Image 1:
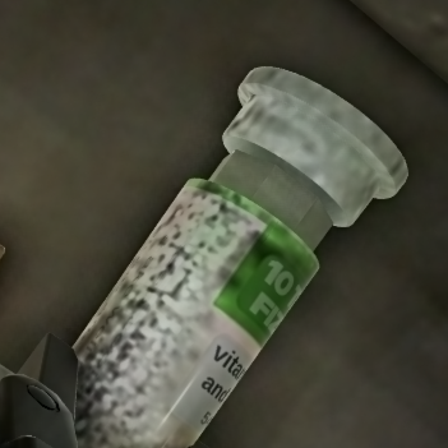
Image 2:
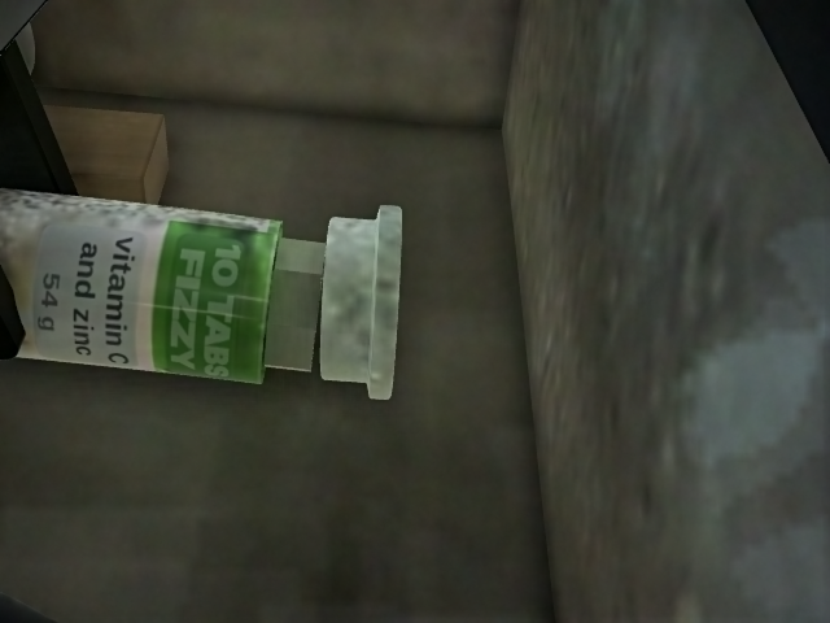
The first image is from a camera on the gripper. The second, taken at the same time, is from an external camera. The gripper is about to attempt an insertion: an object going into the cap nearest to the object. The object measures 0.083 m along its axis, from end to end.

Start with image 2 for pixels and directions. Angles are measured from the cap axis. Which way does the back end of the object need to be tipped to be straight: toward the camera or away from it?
The back end needs to be tipped away from the camera.

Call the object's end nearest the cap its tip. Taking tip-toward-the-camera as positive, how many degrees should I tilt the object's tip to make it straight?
3 degrees

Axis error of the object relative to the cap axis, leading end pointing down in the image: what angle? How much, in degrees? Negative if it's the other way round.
4

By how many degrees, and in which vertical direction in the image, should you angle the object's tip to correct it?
4° up

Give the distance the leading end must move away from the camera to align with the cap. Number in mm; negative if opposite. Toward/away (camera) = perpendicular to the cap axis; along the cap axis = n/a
-1

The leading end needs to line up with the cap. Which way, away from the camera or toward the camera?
toward
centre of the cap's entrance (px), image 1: (285, 181)
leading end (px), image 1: (277, 189)
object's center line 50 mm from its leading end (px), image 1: (120, 408)
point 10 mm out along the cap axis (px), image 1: (251, 226)
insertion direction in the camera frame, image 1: [0.59, -0.80, -0.12]
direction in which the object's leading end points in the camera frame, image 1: [0.58, -0.81, -0.04]
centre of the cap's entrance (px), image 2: (327, 298)
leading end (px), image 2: (318, 308)
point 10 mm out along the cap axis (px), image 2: (270, 295)
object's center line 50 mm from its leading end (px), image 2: (30, 275)
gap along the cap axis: 2 mm
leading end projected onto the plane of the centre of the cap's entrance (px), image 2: (327, 309)
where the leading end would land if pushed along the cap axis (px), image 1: (282, 182)

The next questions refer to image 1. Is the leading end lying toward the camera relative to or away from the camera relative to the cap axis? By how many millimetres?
away, 2 mm

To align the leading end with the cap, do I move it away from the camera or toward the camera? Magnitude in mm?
toward, 2 mm
